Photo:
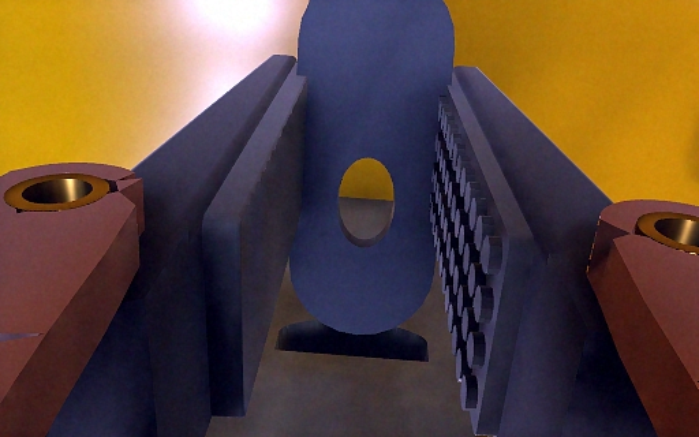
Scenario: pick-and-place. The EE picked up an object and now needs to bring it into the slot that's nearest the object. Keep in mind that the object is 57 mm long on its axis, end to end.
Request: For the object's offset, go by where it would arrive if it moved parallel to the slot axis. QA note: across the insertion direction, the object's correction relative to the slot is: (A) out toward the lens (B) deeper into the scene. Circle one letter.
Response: B
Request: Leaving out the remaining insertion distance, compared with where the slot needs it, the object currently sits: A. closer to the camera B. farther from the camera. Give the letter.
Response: A
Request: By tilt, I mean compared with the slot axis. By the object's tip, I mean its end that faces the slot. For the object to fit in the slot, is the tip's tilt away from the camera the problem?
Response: No
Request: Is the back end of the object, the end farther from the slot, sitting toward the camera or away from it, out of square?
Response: Away from it
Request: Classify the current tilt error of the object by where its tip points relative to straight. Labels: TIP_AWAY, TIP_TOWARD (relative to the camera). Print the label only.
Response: TIP_TOWARD
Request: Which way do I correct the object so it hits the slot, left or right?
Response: left
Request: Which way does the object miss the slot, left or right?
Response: right
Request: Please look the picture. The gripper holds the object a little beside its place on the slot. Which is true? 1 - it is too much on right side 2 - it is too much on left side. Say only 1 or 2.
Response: 1
